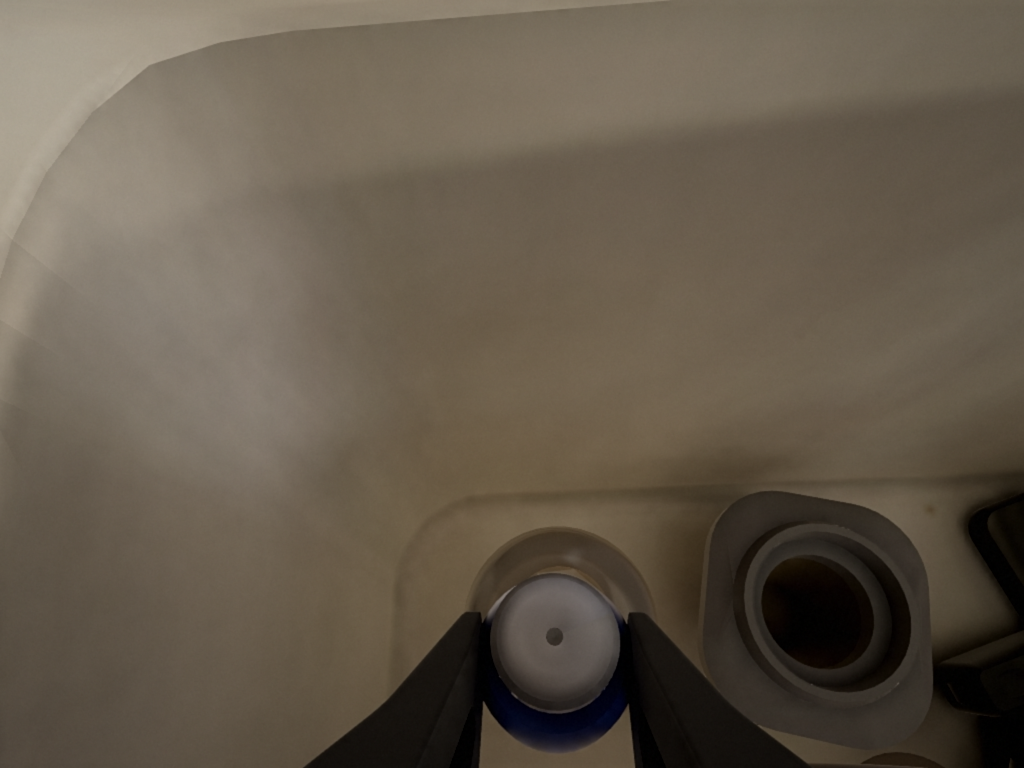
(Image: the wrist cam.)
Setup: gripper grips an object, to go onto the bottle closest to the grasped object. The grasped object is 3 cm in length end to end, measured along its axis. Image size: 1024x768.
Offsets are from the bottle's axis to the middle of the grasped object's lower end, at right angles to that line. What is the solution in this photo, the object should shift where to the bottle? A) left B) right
B
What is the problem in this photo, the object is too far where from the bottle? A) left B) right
A
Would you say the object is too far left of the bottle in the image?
Yes
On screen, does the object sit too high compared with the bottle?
No
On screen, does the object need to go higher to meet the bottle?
Yes
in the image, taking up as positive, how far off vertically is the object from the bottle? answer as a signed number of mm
-9.8 mm
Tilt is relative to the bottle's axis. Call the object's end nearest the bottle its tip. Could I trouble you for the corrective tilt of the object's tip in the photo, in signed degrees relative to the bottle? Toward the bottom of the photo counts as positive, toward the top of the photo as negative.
-10°
